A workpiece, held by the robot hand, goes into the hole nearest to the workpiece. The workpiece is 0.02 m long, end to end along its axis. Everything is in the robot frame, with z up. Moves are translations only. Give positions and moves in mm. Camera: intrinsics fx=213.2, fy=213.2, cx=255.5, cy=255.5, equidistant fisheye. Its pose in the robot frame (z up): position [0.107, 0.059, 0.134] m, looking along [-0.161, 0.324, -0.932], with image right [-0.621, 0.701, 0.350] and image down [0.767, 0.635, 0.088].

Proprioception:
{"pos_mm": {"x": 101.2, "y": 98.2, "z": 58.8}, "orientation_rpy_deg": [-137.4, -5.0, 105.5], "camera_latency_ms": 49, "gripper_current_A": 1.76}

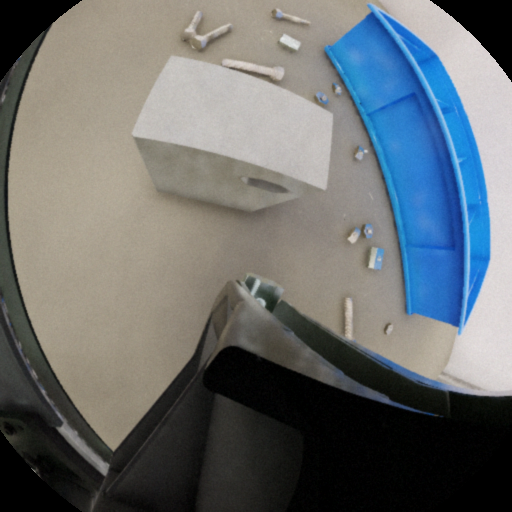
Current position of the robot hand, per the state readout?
{"x": 101.2, "y": 98.2, "z": 58.8}
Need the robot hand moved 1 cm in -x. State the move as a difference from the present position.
{"x": -10.0, "y": 0.0, "z": 0.0}
